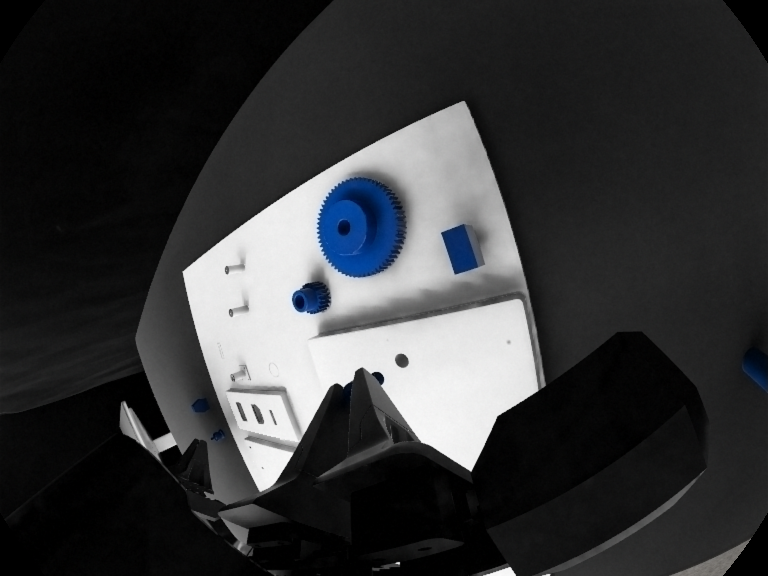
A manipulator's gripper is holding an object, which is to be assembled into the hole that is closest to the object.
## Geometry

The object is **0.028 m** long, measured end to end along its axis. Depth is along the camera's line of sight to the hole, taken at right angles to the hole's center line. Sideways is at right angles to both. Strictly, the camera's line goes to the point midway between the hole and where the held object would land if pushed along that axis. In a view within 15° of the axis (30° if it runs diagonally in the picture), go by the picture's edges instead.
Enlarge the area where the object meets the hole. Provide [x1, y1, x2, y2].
[330, 310, 430, 410]
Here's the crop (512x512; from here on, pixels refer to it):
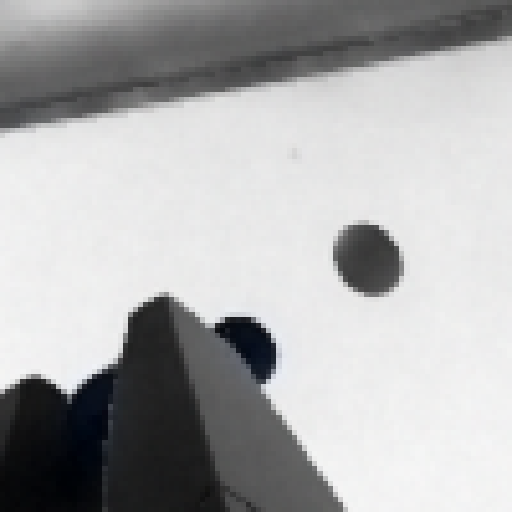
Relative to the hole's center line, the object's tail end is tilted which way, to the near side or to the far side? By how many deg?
Hard to tell from this view: probably between 30 degrees to the near side and 0 degrees. I'd look again from closer, or from another side.
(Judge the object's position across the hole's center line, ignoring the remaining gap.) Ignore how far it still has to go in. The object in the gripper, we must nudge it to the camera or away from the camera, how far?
To the camera, 3.0 mm.
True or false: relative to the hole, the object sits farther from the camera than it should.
True
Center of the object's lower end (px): (242, 351)
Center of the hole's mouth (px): (366, 259)
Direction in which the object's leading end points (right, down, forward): [0.34, -0.01, 0.94]
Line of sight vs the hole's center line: 35 degrees
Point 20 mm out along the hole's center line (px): (279, 325)
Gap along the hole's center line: 23.9 mm
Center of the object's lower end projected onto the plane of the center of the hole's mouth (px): (349, 271)
